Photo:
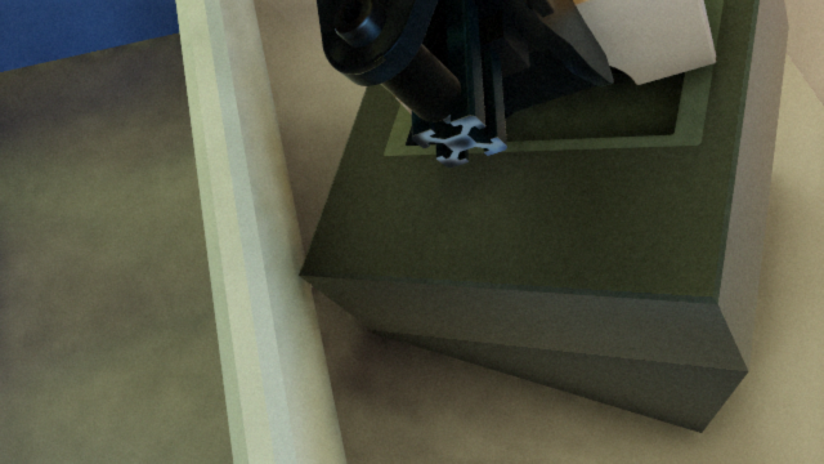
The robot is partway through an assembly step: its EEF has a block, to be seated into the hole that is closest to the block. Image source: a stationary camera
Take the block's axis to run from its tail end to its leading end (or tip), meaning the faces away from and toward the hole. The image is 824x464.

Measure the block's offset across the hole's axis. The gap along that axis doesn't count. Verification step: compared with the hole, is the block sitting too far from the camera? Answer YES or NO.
YES

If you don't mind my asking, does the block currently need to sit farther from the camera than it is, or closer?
closer

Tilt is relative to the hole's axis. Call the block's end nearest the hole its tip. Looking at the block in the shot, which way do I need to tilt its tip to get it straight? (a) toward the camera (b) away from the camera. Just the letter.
a

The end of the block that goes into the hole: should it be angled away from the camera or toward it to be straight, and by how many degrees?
Toward the camera, 7°

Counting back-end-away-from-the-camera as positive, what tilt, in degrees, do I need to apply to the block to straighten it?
7 degrees

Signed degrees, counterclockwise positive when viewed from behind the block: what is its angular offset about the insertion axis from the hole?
+16

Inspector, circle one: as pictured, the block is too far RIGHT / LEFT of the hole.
Right

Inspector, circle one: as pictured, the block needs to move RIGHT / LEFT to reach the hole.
Left

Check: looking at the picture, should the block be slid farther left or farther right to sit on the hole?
Farther left
